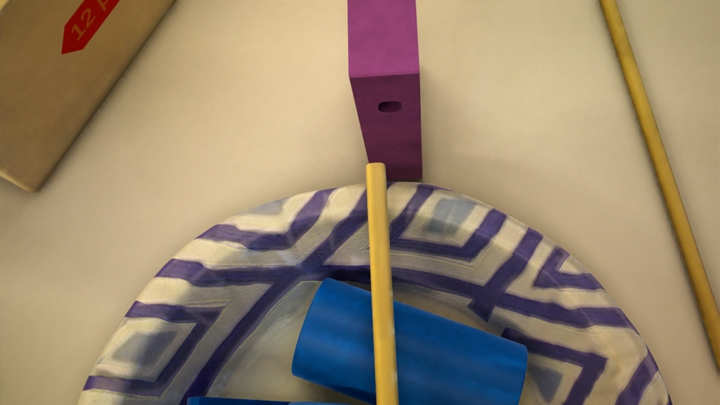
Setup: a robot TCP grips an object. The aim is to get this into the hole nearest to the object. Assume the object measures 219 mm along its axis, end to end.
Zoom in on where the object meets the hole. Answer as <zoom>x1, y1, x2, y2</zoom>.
<zoom>290, 60, 480, 250</zoom>
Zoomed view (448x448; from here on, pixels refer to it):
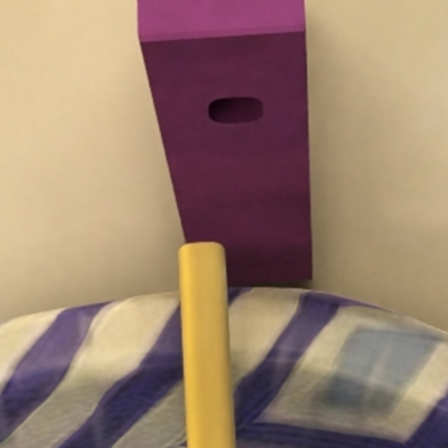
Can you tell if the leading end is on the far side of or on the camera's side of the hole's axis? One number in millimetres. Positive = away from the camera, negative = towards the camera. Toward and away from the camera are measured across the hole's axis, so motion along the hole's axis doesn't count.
2.4
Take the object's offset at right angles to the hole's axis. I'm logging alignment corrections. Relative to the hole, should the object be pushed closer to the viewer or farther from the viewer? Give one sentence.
It should be pushed closer to the viewer.
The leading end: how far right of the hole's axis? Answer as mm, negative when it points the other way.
-4.3
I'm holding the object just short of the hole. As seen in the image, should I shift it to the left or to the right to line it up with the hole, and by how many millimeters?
To the right, 4.3 mm
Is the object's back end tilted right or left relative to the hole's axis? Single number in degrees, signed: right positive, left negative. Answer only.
1.1
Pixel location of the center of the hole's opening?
(236, 110)
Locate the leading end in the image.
(201, 250)
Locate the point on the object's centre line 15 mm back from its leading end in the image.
(208, 381)
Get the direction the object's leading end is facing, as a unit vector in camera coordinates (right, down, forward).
[-0.04, -0.94, 0.33]
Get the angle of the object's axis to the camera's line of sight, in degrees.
67.8°
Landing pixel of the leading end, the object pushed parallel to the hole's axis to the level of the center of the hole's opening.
(197, 121)
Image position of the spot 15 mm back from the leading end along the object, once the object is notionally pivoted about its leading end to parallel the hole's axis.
(205, 381)
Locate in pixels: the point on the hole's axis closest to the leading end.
(240, 240)
